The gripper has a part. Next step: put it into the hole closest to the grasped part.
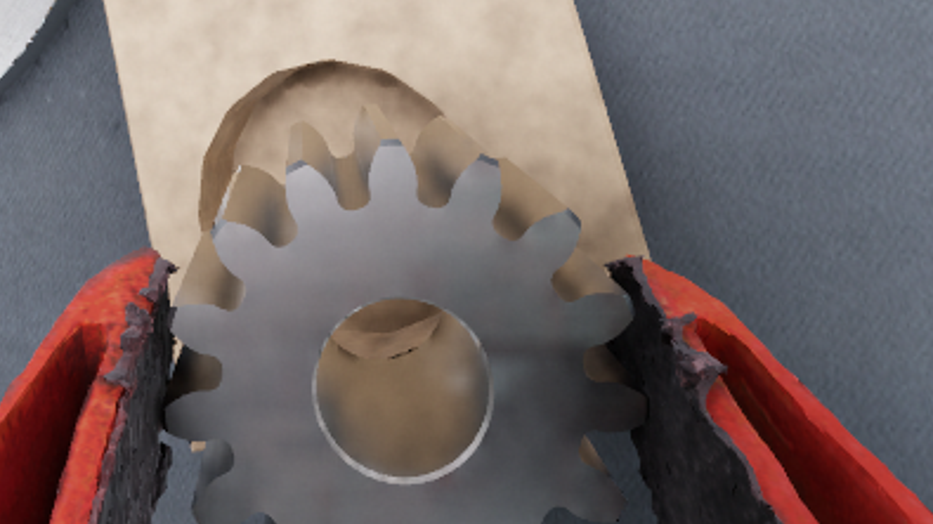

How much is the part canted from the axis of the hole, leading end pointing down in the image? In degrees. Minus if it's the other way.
-2

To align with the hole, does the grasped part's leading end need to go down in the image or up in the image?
up

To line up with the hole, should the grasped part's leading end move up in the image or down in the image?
up

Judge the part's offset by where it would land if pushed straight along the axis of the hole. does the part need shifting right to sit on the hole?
no

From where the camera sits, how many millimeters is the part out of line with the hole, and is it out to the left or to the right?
12.3 mm, to the right
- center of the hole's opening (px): (333, 209)
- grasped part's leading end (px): (378, 291)
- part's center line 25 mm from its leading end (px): (402, 388)
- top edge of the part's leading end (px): (376, 103)
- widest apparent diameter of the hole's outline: 307 px
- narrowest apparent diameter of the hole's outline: 279 px
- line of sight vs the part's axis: 19°
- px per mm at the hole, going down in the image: 6.9
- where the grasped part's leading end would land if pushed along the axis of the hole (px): (416, 238)
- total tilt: 17°
